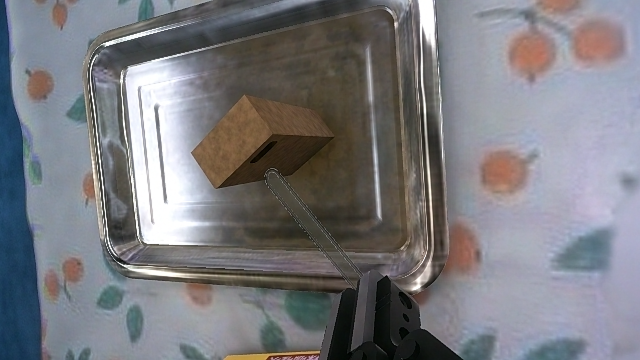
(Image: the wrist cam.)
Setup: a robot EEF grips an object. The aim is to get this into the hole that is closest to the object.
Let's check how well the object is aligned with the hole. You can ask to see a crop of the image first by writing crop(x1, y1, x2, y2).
crop(210, 120, 360, 270)
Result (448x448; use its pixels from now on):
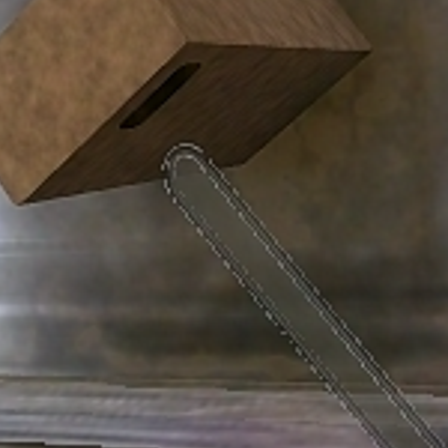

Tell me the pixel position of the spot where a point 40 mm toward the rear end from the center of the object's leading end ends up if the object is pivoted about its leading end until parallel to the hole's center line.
(333, 385)

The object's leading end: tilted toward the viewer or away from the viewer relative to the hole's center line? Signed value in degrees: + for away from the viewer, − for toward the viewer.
-1

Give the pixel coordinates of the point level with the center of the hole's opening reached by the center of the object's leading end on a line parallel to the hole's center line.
(137, 108)

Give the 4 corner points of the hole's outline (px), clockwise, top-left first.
(114, 130), (183, 63), (206, 63), (138, 127)

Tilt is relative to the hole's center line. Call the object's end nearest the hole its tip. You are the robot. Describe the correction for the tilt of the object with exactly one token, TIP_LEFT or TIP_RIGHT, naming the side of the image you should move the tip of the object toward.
TIP_RIGHT

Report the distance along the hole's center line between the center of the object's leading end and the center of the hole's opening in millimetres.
8.2 mm

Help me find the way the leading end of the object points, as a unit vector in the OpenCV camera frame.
[-0.65, -0.75, 0.13]

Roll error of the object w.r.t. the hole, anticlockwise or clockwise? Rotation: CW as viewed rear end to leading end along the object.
Anticlockwise

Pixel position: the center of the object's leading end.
(169, 153)

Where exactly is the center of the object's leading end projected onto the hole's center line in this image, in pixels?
(191, 141)

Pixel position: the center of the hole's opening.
(160, 96)

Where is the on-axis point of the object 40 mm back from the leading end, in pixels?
(353, 370)
